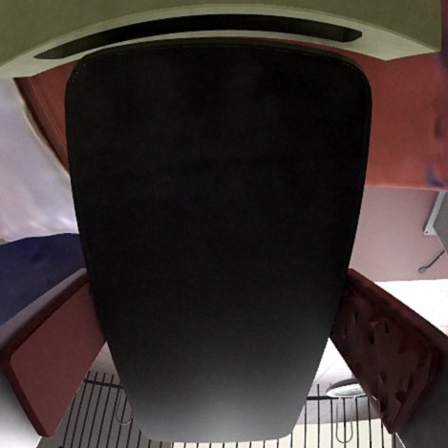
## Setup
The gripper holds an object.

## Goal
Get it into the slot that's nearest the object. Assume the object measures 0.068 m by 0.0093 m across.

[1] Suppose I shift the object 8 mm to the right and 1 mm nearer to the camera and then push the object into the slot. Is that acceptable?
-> No. That move goes the wrong way. Tilt the object's rear end 7.9° further from the camera, pivoting on its leading end. Roll it 7.6° anticlockwise, as seen from its rear end. Shift the object 8 mm to the left and 1 mm nearer to the camera. Then push it straight in.

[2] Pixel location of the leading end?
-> x=220, y=40

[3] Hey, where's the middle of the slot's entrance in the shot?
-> x=183, y=25

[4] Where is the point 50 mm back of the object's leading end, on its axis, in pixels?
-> x=218, y=253

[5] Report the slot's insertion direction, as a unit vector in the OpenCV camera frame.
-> [0.01, -0.78, -0.62]

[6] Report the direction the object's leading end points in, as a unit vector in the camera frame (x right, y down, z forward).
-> [0.01, -0.86, -0.51]

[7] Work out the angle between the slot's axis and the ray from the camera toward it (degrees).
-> 73.0°

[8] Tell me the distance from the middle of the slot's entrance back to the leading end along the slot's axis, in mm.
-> 4 mm

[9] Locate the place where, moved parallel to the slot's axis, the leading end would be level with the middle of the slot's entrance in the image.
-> x=220, y=26

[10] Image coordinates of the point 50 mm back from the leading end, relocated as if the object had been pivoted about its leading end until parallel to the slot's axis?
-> x=219, y=241
